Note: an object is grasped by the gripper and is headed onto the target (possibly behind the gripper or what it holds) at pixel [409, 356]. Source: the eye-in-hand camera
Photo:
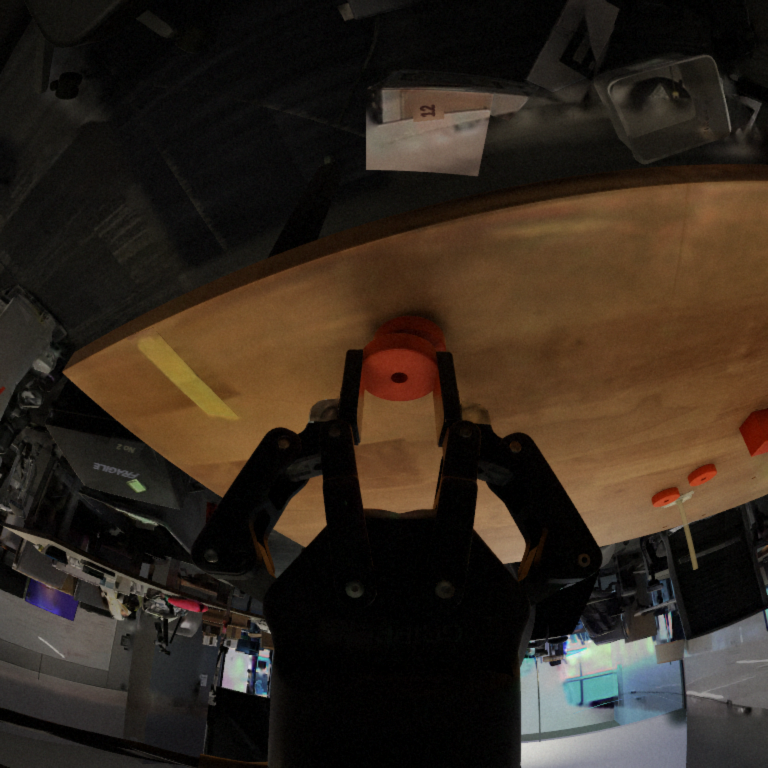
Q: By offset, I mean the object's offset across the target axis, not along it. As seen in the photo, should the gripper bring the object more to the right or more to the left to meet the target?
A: It should bring it more to the right.
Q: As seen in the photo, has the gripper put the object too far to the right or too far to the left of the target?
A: It has put it too far to the left.
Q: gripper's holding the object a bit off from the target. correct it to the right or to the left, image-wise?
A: to the right
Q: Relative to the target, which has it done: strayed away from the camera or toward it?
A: toward
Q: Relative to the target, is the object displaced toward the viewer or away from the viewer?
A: Toward the viewer
